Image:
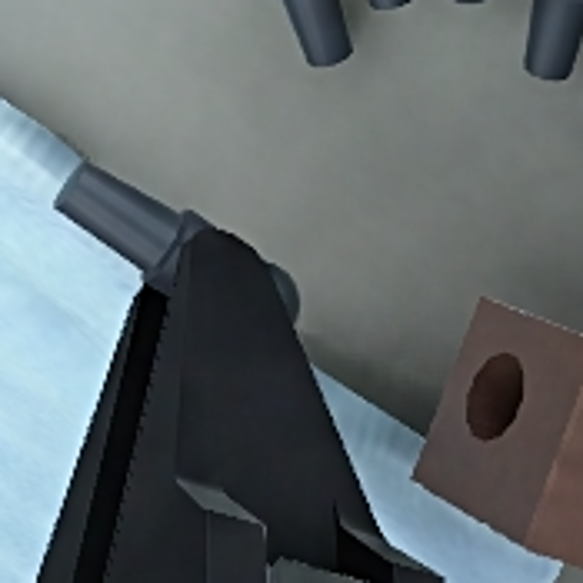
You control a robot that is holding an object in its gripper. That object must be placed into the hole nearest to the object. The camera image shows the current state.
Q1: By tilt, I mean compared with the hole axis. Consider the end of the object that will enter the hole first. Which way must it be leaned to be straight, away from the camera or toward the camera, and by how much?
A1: Away from the camera, 10°

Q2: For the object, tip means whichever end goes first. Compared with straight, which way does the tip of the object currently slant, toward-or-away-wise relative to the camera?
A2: Toward the camera

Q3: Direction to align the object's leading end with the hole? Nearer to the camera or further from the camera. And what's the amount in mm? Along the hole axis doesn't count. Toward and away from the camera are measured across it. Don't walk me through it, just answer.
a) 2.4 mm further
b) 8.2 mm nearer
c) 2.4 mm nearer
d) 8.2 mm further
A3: c

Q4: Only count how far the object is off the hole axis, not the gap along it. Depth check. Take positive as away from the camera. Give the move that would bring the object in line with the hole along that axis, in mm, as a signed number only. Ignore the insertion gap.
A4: -2.4

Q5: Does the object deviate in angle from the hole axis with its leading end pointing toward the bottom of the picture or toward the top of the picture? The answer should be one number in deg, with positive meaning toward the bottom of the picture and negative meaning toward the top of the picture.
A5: 11

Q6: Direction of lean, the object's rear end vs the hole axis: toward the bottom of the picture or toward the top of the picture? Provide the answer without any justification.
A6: Up

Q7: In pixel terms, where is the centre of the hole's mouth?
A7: (494, 396)

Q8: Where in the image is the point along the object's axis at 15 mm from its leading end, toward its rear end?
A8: (149, 234)

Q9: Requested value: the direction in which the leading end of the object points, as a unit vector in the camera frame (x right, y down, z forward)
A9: [0.78, 0.56, 0.29]

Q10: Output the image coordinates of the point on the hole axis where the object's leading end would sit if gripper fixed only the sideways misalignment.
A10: (306, 326)

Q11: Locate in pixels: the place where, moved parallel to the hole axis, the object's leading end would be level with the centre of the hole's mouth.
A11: (479, 393)

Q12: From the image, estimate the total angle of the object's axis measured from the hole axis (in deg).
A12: 15
